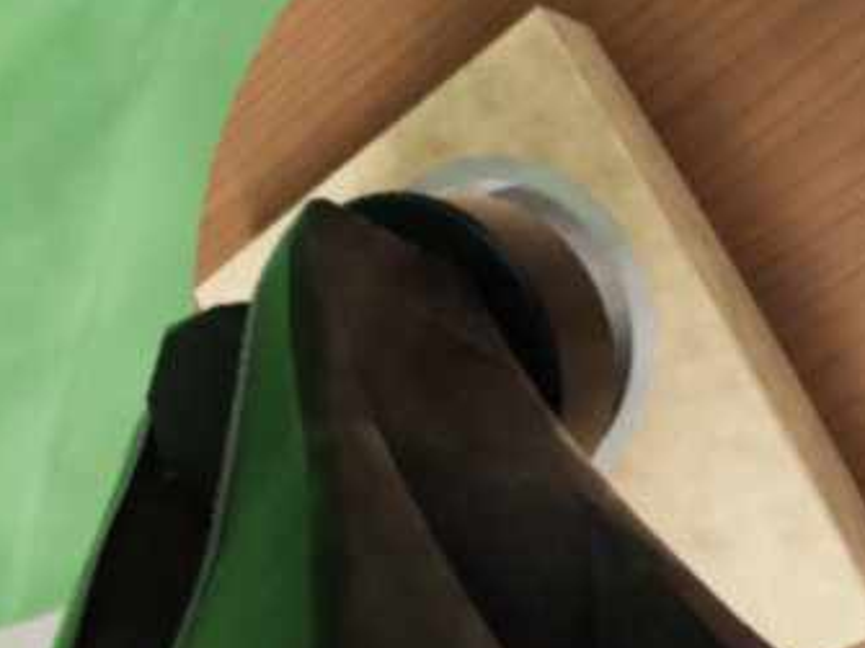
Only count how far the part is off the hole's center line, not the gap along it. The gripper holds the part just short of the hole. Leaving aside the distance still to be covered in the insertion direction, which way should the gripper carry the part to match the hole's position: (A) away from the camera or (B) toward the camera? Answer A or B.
A

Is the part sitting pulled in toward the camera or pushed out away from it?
Pulled in toward the camera, 3.0 mm.

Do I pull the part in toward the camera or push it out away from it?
Push it out away from the camera, 3.0 mm.

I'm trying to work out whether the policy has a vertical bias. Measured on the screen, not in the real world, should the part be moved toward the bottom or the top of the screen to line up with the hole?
Top

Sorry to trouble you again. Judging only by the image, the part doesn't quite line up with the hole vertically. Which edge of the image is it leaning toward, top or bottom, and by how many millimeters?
Bottom, 2.3 mm

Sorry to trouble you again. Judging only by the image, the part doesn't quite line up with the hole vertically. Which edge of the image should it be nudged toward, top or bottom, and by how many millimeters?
Top, 2.3 mm
